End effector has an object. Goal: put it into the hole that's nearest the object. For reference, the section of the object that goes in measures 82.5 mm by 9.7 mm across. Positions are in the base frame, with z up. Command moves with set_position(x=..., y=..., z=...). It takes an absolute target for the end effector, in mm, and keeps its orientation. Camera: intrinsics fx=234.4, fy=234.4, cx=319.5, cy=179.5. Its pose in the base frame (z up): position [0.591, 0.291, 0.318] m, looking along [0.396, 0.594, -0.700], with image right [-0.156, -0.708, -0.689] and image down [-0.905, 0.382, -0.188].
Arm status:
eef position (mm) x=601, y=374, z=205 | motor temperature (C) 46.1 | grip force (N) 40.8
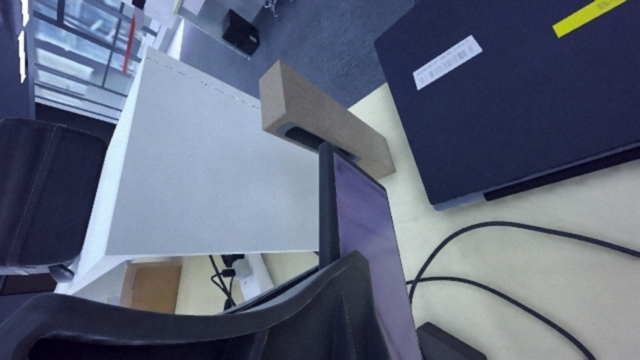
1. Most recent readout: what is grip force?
40.8 N
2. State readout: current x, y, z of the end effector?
x=601, y=374, z=205
